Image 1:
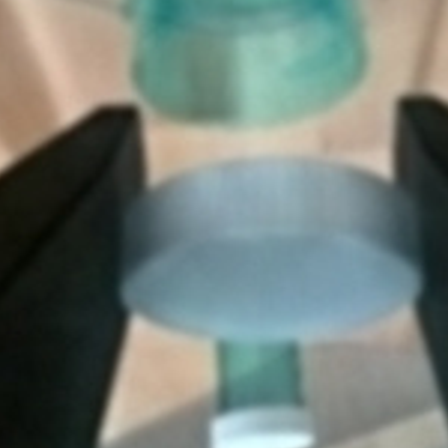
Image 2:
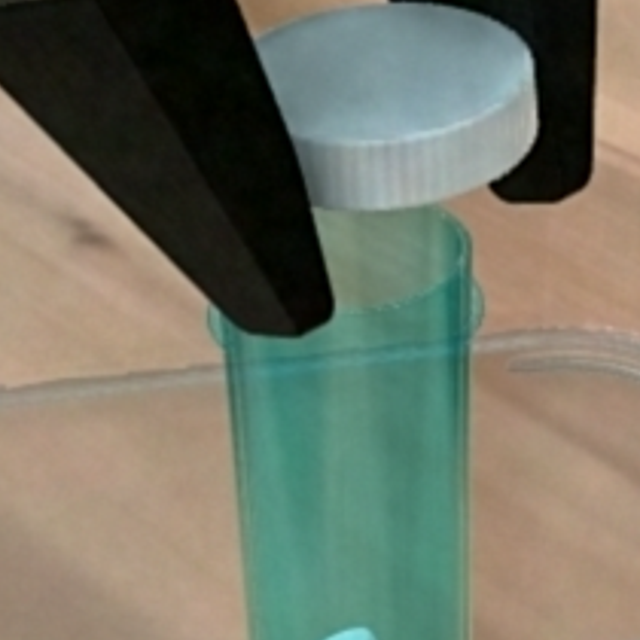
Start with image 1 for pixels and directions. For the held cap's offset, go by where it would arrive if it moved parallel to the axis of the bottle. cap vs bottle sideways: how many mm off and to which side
0.8 mm, right
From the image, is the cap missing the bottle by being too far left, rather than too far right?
No
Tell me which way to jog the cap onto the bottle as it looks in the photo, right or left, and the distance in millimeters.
Left, 0.8 millimeters
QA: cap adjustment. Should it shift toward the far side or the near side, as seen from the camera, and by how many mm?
Near side, 4.9 mm
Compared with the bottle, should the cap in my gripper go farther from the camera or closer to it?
It should go closer to the camera.
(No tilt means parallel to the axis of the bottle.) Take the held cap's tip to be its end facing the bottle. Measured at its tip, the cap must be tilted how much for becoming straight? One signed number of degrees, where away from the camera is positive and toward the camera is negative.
-2°
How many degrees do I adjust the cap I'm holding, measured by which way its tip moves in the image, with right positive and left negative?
-3°
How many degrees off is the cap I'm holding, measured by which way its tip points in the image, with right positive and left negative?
3°
